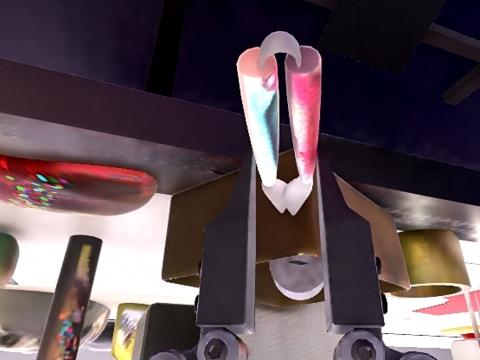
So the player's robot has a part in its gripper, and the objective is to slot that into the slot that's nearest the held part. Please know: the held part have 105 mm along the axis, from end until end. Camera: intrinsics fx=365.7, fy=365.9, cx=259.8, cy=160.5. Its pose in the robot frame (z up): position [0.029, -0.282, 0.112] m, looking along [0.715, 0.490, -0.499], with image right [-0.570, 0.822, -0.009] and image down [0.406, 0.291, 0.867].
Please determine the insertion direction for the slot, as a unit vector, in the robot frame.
[0.75, 0.66, 0.00]
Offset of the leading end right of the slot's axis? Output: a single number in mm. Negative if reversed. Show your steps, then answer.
Leading end at (287, 214), slot at (298, 262)
Gap along the axis ≈ 92.1 mm
Pushed straight in, it lands at (294, 263)
Its miss has a component of 3.4 px left
Scale that way ≈ 1.45 px/mm
Offset = 3.4 / 1.45 = 2.3 mm
Final answer: -2.3
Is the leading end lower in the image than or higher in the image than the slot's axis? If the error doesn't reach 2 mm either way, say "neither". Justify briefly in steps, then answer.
Leading end at (287, 214), slot at (298, 262)
Gap along the axis ≈ 92.1 mm
Pushed straight in, it lands at (294, 263)
Its miss has a component of 0.7 px down in the image
Scale that way ≈ 1.45 px/mm
Offset = 0.7 / 1.45 = 0.5 mm
Final answer: neither
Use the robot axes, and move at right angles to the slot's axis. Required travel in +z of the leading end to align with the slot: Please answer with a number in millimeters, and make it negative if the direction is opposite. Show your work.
Move right ≈ 2.4 mm, along [-0.66, 0.75, -0.01]
Move down in the image ≈ -0.5 mm, along [-0.01, 0.01, 1.00]
z: 2.4 × -0.01 + -0.5 × 1.0 = -0.5 mm
Final answer: -0.5
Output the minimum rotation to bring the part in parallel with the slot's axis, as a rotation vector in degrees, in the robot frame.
[-1, 1, 1]
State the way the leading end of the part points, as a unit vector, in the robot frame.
[0.77, 0.64, 0.02]
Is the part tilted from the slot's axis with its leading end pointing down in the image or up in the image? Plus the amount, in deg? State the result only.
1° down
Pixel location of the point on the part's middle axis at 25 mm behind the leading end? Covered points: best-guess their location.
(285, 190)
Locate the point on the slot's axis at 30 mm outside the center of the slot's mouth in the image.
(296, 250)
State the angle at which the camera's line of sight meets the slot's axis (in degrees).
14
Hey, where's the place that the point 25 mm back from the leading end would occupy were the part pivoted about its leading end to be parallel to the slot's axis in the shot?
(284, 191)
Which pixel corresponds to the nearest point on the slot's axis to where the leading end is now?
(292, 212)
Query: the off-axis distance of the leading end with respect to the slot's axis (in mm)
2.4
